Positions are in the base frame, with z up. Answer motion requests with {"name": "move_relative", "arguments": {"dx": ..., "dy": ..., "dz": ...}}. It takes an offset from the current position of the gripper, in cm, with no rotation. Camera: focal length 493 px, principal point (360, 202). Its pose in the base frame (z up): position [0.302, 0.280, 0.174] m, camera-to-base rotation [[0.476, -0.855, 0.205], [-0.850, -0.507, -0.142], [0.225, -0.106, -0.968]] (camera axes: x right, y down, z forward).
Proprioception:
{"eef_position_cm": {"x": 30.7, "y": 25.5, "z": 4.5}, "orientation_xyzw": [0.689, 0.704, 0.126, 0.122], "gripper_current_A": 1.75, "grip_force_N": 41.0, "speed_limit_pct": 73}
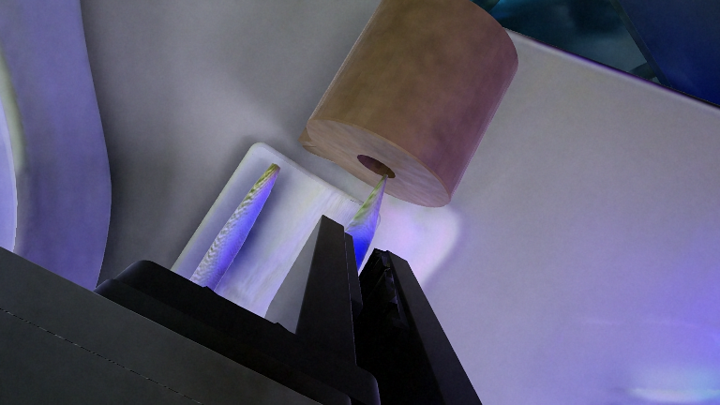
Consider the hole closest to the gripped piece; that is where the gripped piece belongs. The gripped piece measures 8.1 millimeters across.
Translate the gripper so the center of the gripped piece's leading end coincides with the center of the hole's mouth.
{"name": "move_relative", "arguments": {"dx": 0.1, "dy": 0.4, "dz": -0.1}}
